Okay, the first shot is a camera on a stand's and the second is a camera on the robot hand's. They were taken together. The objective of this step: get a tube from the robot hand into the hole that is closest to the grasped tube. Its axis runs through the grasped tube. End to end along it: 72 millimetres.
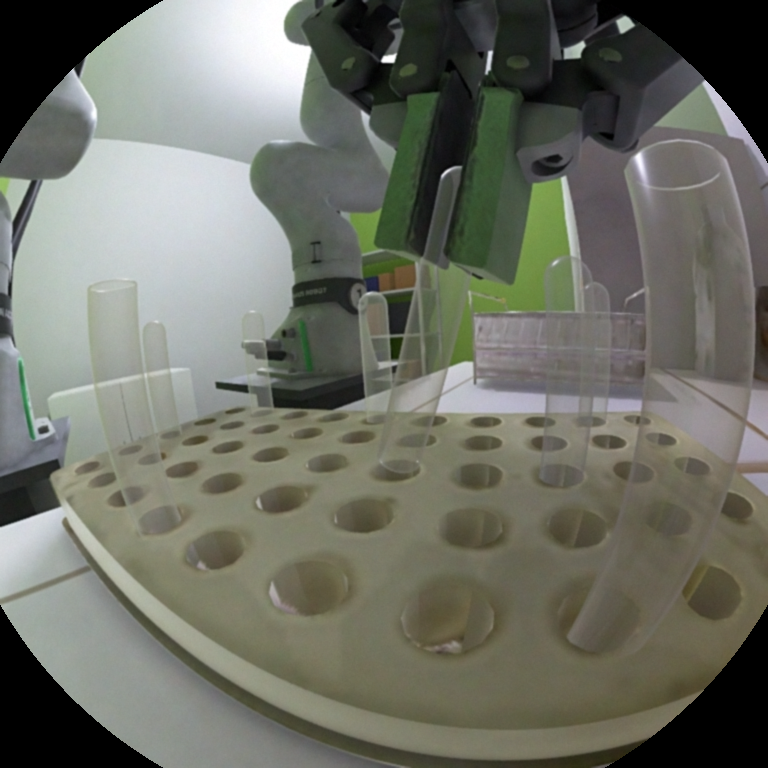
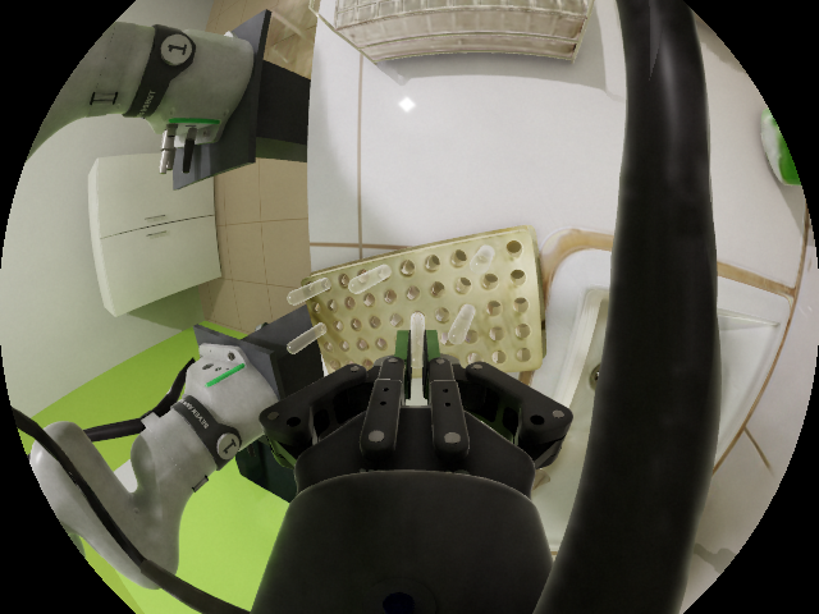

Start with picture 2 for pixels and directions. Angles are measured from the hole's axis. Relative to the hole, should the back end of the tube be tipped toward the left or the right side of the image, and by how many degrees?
Toward the left side, 18 degrees
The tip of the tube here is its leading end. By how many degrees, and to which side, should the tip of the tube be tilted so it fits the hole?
18° to the right
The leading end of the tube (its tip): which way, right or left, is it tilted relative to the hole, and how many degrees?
Left, 18°
